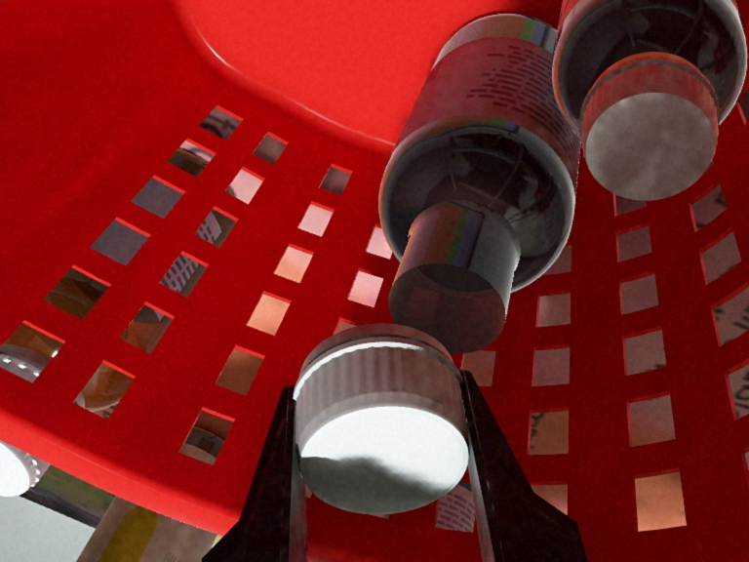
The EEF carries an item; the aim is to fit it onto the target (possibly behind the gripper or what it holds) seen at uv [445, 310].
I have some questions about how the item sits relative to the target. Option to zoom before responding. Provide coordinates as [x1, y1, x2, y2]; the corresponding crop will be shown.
[210, 180, 550, 520]
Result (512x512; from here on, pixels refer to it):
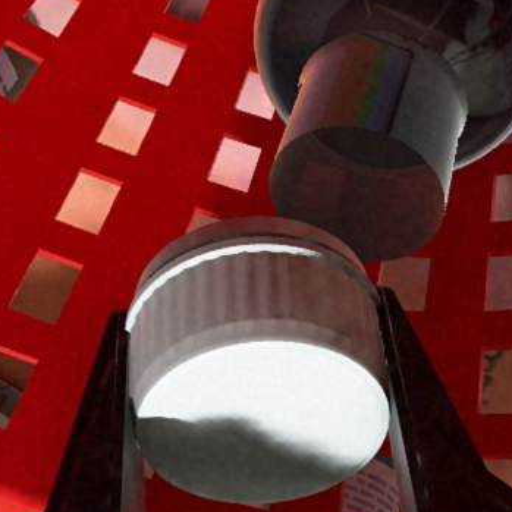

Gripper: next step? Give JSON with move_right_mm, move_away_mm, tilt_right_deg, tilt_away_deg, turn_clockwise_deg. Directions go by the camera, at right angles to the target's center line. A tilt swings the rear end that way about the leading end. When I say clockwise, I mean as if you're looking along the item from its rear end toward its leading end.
{"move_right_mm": 8.1, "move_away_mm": -10.3, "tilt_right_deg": -17, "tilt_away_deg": 5, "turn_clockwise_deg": 0}

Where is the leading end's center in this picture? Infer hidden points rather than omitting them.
(252,302)

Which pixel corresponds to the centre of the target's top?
(355,197)

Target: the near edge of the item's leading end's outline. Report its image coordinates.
(274,213)

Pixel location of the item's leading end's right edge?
(367,314)

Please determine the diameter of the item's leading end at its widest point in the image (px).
239 px

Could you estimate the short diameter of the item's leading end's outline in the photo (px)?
167 px

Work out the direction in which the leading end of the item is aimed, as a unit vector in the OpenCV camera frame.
[-0.06, -0.62, 0.78]

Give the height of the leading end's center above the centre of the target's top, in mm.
12.2 mm

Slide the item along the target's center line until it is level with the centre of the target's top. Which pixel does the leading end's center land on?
(275,234)

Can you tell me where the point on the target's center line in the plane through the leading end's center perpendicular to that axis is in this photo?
(336,266)
